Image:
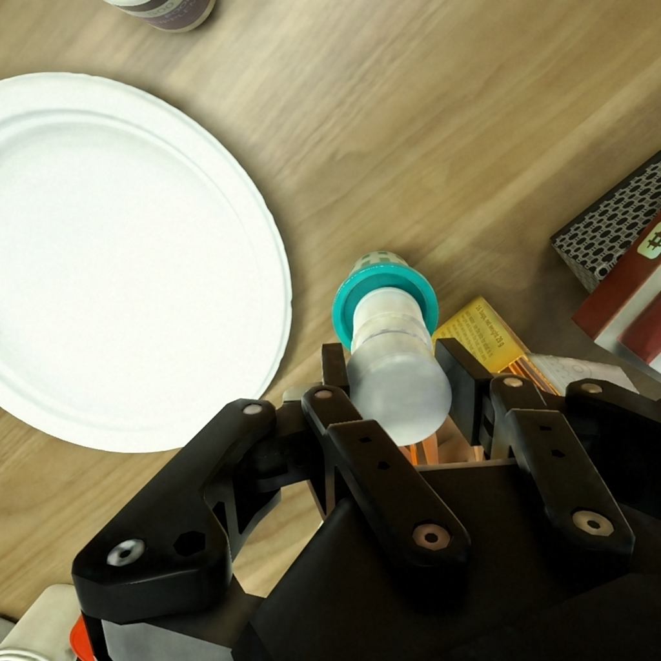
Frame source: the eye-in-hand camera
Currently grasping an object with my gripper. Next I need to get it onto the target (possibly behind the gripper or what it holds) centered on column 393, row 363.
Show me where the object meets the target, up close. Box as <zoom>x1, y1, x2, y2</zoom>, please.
<zoom>300, 270, 480, 450</zoom>
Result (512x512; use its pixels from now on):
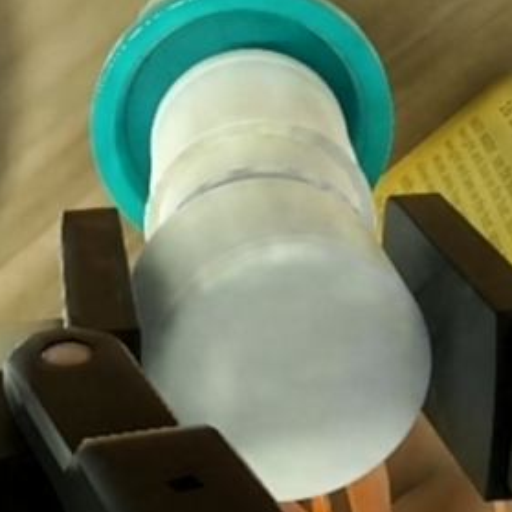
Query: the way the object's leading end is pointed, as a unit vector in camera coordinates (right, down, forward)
[-0.07, -0.35, 0.93]
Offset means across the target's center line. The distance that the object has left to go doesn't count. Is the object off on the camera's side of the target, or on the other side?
the camera's side
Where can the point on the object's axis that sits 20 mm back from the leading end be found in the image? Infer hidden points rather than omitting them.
x=292, y=381
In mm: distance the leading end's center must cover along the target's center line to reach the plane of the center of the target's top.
18.7 mm
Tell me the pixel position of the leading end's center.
x=257, y=301
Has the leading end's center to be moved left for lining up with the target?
No
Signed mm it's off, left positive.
1.7 mm
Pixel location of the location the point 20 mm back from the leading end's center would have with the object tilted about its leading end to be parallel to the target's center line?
x=269, y=386
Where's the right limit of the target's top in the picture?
x=374, y=249
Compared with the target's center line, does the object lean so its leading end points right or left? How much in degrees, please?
Left, 7 degrees
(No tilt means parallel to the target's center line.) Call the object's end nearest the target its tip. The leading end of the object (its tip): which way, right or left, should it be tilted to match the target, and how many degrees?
Right, 7°
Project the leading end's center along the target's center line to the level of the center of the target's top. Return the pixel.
x=248, y=236
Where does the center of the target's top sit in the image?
x=265, y=265
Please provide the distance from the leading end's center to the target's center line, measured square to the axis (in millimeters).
5.0 mm
